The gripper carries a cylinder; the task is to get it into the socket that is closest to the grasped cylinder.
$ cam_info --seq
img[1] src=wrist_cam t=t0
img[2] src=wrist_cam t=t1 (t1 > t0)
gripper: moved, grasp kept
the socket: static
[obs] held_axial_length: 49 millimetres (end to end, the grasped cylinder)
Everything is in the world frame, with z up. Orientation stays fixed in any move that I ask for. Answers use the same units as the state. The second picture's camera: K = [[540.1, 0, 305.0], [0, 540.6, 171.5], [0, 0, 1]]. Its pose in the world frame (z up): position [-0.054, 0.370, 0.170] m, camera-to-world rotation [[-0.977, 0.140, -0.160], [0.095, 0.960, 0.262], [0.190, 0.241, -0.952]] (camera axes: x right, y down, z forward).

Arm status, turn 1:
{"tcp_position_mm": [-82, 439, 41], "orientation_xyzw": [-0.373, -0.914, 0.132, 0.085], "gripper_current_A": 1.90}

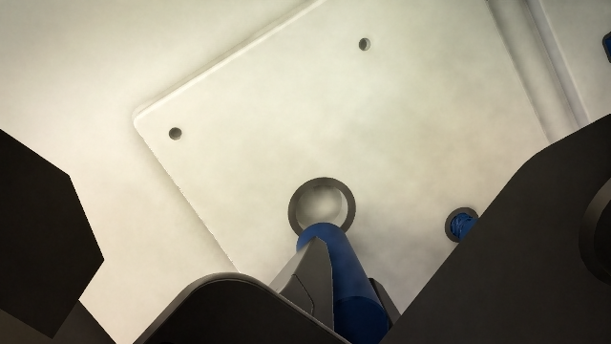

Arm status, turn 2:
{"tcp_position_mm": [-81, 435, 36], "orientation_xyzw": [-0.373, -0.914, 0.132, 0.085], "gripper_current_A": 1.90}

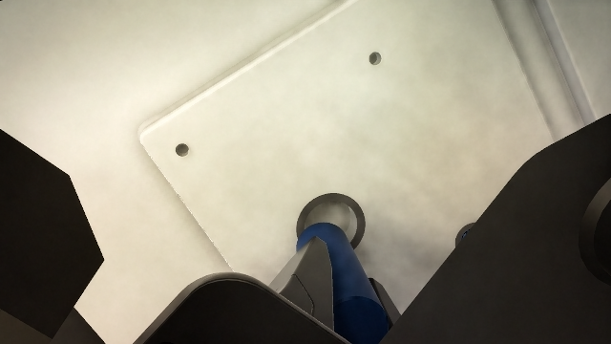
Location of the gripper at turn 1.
[-82, 439, 41]
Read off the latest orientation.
[-0.373, -0.914, 0.132, 0.085]
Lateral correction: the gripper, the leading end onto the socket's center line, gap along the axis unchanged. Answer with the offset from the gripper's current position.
[-4, -5, 0]
